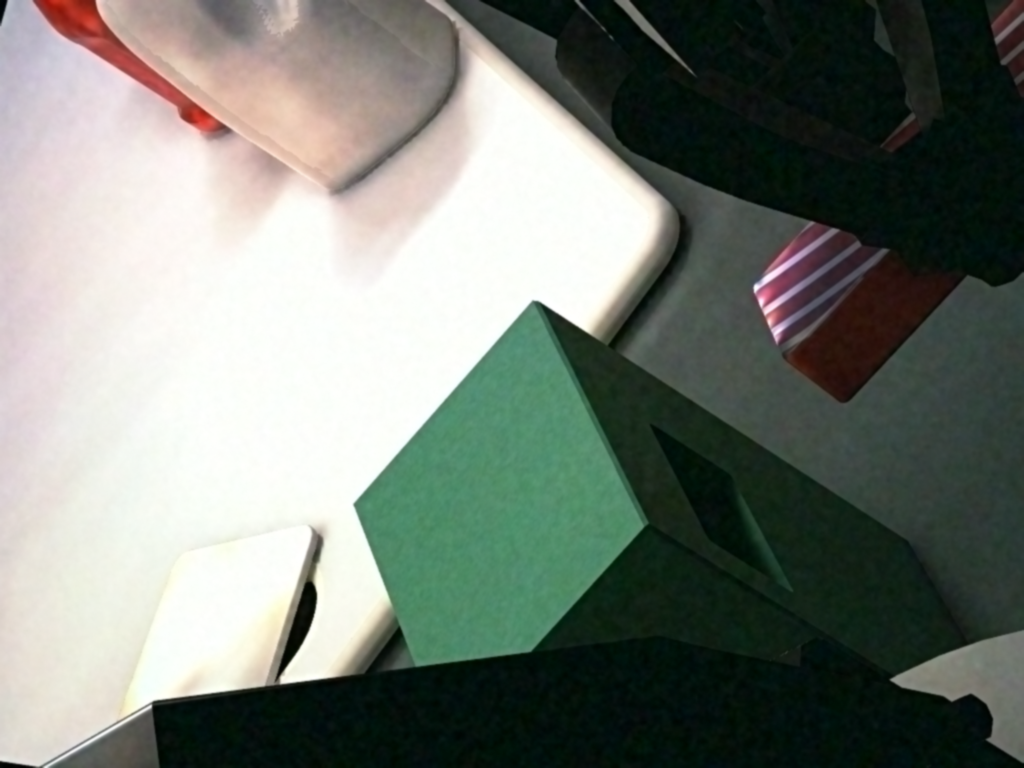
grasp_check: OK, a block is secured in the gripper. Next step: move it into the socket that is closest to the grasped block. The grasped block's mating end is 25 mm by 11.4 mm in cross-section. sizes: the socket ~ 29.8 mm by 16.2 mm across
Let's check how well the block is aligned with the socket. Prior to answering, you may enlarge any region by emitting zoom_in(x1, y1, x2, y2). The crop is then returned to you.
zoom_in(440, 160, 980, 700)
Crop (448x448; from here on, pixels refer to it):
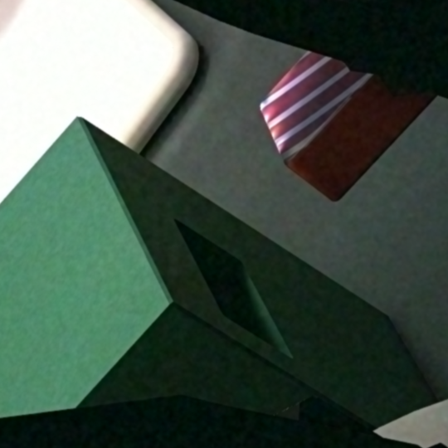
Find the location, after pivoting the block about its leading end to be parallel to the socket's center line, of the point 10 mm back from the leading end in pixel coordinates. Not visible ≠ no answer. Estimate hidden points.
(335, 110)
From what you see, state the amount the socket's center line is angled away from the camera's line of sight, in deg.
75
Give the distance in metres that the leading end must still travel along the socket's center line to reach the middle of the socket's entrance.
0.022 m
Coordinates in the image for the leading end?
(295, 154)
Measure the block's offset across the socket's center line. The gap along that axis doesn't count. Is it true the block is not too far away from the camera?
No
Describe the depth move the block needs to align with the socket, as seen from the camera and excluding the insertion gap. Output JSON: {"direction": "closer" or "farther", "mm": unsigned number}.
{"direction": "closer", "mm": 8}
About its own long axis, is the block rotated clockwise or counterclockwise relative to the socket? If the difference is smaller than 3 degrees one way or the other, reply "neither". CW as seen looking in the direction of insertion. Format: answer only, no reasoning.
Clockwise
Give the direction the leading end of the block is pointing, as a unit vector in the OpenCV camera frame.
[-0.65, 0.72, 0.25]
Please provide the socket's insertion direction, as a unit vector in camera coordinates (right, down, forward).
[-0.64, 0.72, 0.27]
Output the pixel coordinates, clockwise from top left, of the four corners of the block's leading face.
(256, 104), (306, 142), (335, 206), (284, 167)
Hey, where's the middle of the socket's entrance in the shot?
(232, 287)
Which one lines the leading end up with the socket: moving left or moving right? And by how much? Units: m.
0.007 m right
